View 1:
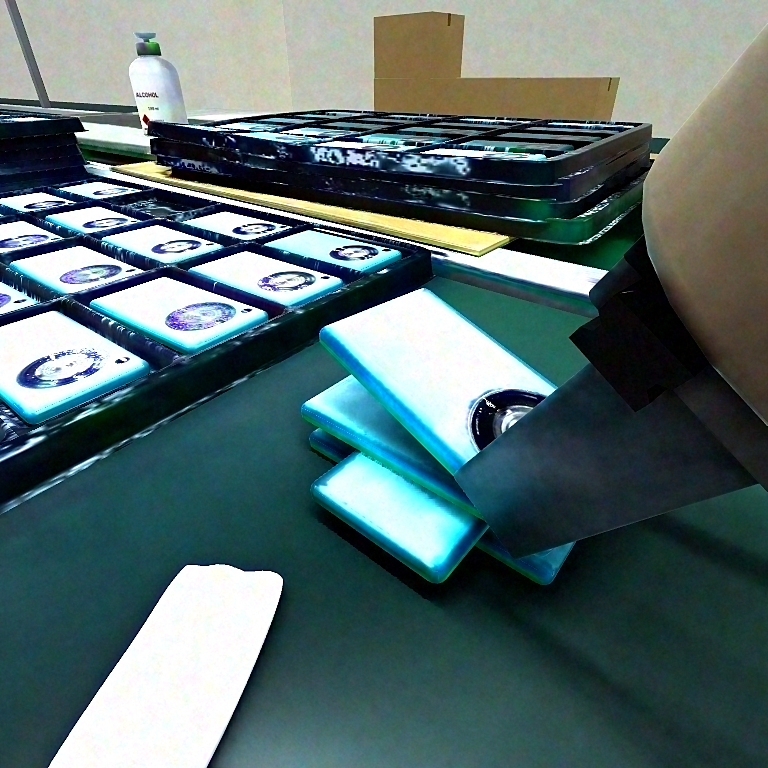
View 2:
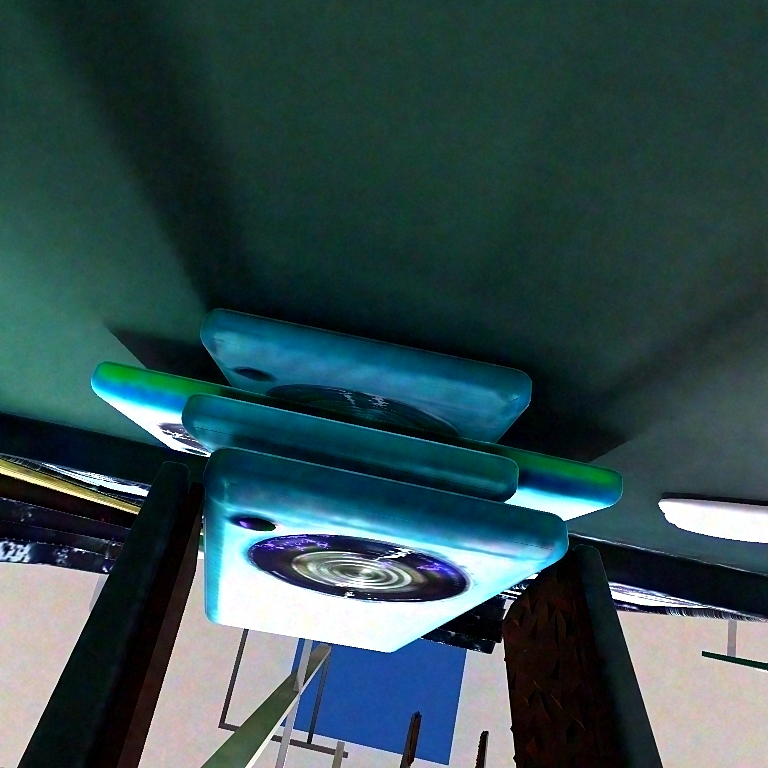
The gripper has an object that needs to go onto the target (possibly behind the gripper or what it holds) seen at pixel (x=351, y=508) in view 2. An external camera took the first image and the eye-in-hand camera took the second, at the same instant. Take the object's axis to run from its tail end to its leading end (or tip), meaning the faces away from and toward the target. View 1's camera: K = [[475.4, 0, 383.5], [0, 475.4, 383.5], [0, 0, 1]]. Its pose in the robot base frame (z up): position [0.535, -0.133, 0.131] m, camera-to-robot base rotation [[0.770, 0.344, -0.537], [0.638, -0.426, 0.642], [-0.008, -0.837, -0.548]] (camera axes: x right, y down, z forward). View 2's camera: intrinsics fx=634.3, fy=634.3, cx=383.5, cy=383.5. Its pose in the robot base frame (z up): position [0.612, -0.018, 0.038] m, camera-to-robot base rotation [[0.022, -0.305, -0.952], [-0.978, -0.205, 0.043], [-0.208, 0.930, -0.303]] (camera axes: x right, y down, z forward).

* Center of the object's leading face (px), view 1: (466, 398)
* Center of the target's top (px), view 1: (446, 421)
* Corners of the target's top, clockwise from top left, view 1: (299, 402), (385, 351), (612, 441), (549, 538)
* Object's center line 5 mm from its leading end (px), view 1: (470, 388)
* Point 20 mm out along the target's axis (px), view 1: (450, 376)
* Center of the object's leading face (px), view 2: (338, 568)
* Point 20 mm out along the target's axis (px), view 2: (331, 596)
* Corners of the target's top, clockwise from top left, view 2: (177, 433), (511, 505), (440, 546), (272, 509)
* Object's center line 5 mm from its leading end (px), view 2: (334, 591)
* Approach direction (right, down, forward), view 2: [0.21, -0.93, 0.30]
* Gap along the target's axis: 14 mm
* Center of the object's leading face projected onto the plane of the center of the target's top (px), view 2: (352, 504)
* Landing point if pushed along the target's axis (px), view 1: (463, 429)
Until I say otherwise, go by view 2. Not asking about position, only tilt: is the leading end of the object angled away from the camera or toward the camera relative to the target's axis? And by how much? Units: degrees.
Away, 14 deg
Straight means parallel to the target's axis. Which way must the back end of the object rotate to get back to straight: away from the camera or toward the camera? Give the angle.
Away from the camera, 14°
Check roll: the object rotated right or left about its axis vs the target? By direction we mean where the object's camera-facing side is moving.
Right
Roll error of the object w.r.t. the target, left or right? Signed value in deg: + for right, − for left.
+10
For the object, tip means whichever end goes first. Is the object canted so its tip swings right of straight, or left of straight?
Left
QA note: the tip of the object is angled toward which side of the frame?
Left
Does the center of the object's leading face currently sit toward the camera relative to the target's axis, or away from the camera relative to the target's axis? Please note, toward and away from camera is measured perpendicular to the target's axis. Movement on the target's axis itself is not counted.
Toward
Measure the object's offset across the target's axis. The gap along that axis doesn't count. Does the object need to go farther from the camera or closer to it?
Farther from the camera, by 8 mm.
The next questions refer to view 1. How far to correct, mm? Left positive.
6 mm
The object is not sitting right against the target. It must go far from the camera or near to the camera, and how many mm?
Far from the camera, by 4 mm.
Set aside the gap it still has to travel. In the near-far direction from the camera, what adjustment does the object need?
Move it farther from the camera.
